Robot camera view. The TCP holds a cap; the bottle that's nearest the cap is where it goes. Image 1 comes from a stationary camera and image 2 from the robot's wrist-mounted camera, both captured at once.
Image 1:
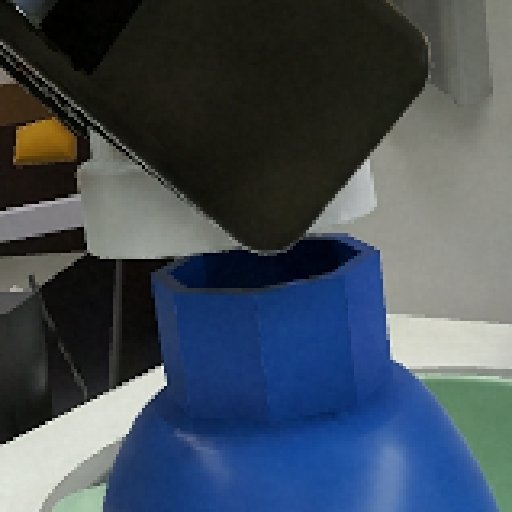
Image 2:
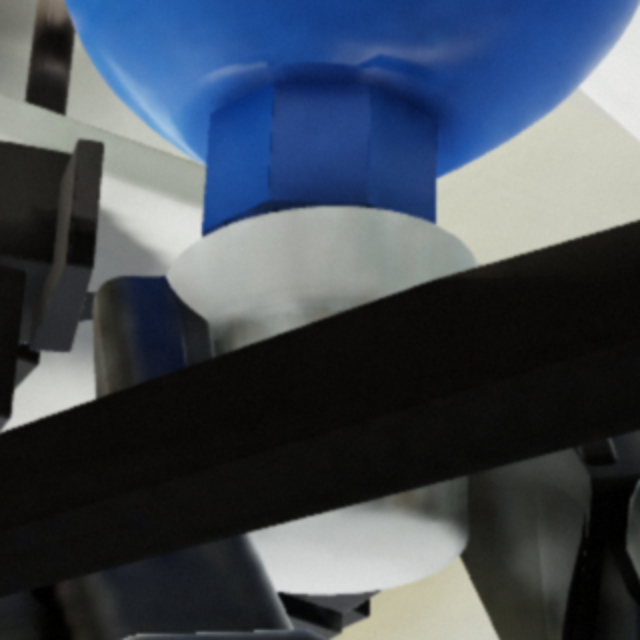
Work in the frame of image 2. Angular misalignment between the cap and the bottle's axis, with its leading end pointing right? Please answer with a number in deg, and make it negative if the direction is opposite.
-6

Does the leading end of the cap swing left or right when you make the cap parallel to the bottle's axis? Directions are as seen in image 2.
Right

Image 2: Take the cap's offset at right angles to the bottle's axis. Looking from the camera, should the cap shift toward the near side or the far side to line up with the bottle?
Far side

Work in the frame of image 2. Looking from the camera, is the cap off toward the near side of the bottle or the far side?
Near side
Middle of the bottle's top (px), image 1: (263, 262)
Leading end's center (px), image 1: (231, 231)
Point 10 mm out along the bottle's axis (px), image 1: (248, 149)
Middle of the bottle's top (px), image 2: (317, 257)
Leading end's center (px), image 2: (319, 278)
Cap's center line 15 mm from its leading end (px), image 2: (334, 451)
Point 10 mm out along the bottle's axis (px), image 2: (313, 368)
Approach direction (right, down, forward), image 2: [0.10, -0.88, 0.46]
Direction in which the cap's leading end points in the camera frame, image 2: [-0.01, -0.88, 0.47]
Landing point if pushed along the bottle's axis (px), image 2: (321, 243)
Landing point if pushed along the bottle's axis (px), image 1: (236, 266)

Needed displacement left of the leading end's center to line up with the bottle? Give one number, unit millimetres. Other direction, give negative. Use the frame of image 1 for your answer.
-2.4
